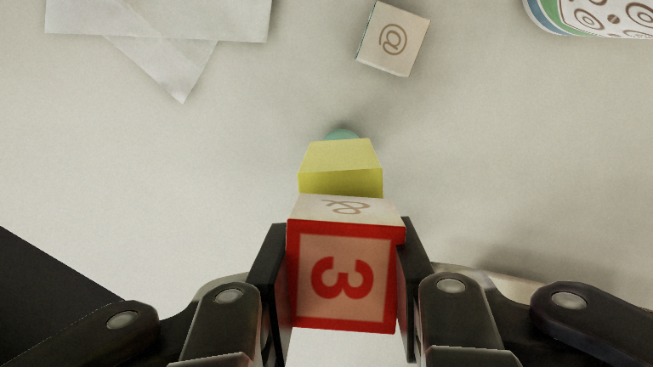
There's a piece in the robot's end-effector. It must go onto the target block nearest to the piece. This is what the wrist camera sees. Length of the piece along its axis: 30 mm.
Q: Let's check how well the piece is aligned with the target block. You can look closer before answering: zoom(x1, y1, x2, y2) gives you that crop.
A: zoom(240, 100, 480, 340)
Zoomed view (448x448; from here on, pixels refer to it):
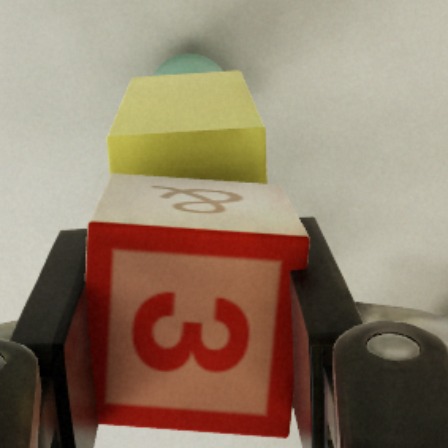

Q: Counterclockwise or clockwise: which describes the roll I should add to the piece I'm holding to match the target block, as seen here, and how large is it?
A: Counterclockwise, 7.5°.

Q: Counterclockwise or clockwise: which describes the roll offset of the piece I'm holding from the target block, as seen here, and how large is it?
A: Clockwise, 7.5°.

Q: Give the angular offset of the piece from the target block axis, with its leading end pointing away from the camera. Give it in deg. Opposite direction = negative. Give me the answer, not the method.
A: +5.0

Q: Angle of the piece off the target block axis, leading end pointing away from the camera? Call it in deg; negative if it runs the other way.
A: +5.0

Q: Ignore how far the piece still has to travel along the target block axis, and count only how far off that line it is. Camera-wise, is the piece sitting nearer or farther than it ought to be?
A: farther

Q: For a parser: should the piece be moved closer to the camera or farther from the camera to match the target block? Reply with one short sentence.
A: It should be moved closer to the camera.

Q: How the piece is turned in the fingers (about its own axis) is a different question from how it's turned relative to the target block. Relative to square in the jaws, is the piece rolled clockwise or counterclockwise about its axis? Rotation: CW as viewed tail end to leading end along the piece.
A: clockwise

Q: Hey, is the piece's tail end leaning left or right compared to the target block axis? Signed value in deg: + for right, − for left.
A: +0.2

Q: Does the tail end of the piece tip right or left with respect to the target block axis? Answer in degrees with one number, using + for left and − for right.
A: -0.2
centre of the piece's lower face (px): (189, 260)
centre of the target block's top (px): (190, 207)
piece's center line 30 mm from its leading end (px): (191, 333)
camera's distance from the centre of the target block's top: 13.3 cm
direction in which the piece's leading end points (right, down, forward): [0.03, -0.19, 0.98]
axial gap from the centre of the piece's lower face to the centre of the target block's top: 6.1 mm
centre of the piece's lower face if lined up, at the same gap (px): (190, 219)
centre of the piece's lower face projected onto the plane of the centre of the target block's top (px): (189, 246)
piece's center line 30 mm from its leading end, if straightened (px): (190, 350)
